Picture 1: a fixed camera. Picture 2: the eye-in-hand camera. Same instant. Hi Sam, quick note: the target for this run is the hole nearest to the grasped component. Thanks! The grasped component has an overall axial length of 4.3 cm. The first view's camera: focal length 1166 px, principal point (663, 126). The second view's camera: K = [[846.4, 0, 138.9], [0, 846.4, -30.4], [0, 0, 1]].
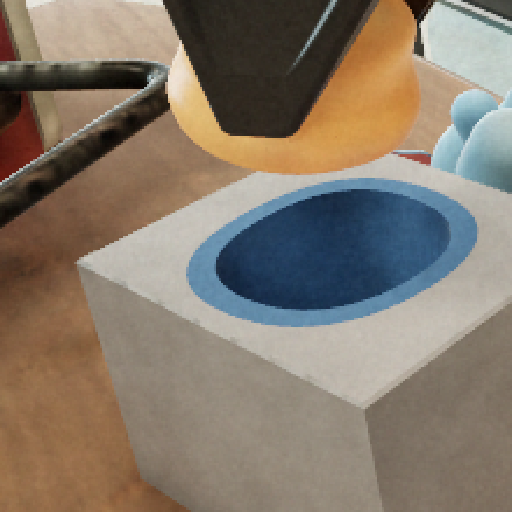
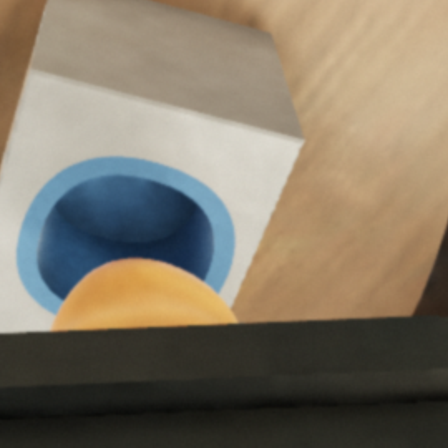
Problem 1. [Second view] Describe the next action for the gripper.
Tilt the grasped component's back end 13° further from the camera, pivoting on its leading end. Shift the grasped component 0.004 m to the left. Then slide it straight in.
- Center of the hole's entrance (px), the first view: (335, 244)
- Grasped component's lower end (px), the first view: (298, 116)
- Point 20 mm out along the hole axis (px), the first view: (317, 143)
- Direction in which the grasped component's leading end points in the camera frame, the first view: [-0.18, 0.85, 0.50]
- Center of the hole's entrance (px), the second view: (125, 250)
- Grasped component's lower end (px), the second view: (142, 346)
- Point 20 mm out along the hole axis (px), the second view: (123, 319)
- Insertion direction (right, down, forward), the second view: [0.00, -0.38, 0.92]
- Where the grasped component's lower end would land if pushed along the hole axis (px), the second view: (142, 249)
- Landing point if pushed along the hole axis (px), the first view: (325, 256)
